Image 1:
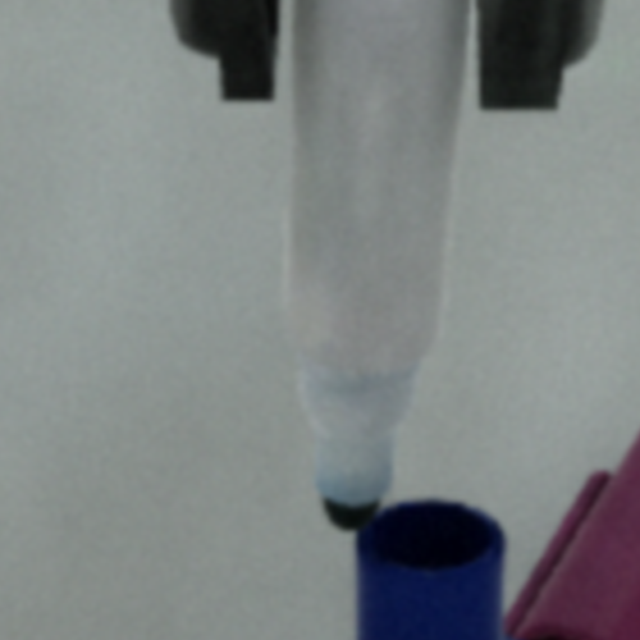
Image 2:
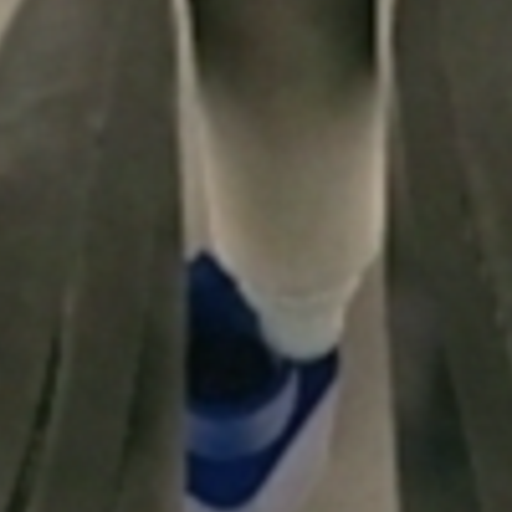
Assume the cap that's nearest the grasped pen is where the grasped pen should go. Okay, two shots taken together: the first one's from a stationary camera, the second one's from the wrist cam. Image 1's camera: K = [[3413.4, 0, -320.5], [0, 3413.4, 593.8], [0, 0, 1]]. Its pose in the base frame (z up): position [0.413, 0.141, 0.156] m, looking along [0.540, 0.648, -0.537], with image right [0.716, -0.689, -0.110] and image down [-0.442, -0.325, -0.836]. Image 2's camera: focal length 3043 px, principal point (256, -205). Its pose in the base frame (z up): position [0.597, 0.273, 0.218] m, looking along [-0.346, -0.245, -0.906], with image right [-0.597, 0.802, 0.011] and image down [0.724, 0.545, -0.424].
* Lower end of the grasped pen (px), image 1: (350, 525)
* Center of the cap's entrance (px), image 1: (430, 536)
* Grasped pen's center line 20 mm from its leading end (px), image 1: (366, 265)
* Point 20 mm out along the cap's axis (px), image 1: (432, 243)
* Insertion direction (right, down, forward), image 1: [0.11, 0.84, 0.54]
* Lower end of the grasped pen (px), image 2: (304, 346)
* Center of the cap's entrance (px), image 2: (222, 343)
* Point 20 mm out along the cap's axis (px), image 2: (223, 244)
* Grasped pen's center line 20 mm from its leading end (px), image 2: (294, 185)
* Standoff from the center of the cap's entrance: 0.7 mm
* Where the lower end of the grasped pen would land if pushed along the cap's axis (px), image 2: (303, 349)
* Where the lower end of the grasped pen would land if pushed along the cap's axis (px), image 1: (350, 534)
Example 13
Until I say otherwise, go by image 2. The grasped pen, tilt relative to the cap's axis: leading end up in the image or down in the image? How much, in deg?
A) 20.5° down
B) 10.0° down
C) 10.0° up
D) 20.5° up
B
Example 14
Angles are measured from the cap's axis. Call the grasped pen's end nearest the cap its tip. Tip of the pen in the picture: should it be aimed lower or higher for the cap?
higher
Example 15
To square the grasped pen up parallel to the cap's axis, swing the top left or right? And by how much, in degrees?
2.8° right
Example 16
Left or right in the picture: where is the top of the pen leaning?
Left
